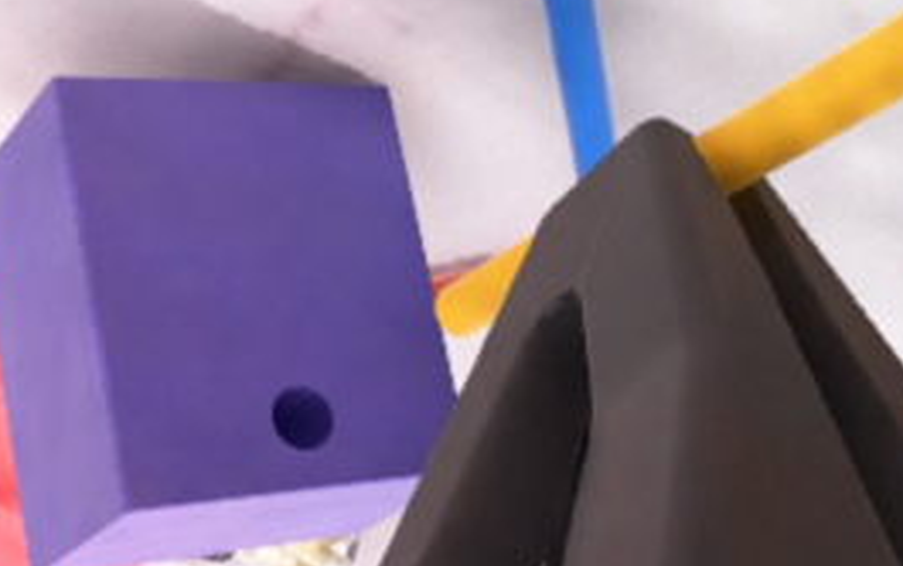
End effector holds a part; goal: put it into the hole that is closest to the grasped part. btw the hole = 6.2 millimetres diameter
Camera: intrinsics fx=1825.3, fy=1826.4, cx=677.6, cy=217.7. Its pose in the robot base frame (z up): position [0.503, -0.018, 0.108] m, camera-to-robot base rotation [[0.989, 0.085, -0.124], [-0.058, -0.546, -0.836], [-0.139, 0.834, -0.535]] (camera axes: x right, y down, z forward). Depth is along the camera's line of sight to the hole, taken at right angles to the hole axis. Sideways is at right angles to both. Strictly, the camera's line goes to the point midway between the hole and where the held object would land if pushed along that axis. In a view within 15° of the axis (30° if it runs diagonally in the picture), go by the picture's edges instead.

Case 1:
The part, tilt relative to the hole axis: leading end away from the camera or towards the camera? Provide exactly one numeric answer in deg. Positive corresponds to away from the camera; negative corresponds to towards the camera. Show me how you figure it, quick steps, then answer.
If it were straight, the part would be seen about 36° from end-on
It's seen about 33° from end-on
Its rear end leans 36 - 33 = 3° towards the camera, so its leading end points away from the camera
=> 3
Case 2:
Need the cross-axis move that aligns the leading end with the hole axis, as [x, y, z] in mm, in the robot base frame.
[-3.5, 2.8, 6.1]
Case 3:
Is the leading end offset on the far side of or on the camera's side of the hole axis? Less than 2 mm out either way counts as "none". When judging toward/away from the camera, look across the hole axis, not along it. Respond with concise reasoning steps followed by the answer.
Leading end at (457, 312), hole at (302, 418)
Gap along the axis ≈ 18.6 mm
Pushed straight in, it lands at (361, 378)
Its miss has a component of 70.8 px away from the camera
Scale that way ≈ 9.39 px/mm
Offset = 70.8 / 9.39 = 7.5 mm
=> far side
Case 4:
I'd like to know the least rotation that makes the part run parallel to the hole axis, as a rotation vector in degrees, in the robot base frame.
[-3, 3, 0]
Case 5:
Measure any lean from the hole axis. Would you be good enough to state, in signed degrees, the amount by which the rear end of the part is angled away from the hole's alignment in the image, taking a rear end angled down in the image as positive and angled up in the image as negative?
+2°
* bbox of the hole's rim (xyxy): [272, 386, 333, 450]
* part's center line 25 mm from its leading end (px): (612, 223)
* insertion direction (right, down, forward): [-0.58, 0.37, 0.73]
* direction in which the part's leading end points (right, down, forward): [-0.57, 0.31, 0.76]
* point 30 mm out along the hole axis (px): (463, 308)
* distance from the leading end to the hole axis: 7.5 mm
